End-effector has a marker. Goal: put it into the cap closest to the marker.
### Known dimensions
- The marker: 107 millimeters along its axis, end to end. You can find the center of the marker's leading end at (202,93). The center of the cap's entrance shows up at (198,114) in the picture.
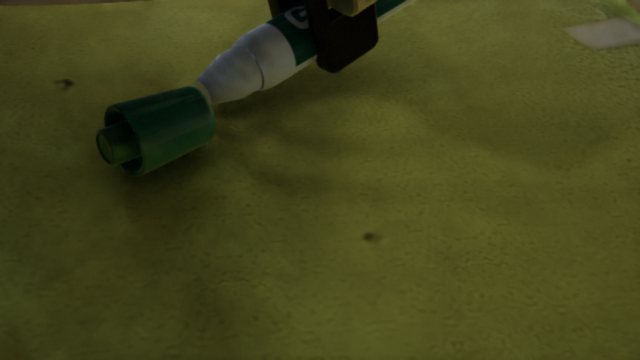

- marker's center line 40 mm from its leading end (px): (306,33)
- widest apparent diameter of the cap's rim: 54 px
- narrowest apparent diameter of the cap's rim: 26 px
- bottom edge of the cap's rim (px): (208,139)
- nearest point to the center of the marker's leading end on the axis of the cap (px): (224,104)
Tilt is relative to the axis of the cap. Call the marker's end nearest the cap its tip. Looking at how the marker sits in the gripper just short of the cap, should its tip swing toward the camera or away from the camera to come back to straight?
Its tip should swing 8° toward the camera.
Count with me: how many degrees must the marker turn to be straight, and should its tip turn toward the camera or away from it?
8 degrees, toward the camera.
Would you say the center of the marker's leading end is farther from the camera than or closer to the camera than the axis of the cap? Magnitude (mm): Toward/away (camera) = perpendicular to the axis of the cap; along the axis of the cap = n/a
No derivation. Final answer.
farther, 9.0 mm
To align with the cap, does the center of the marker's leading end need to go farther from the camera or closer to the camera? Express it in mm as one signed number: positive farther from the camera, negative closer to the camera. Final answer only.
-9.0
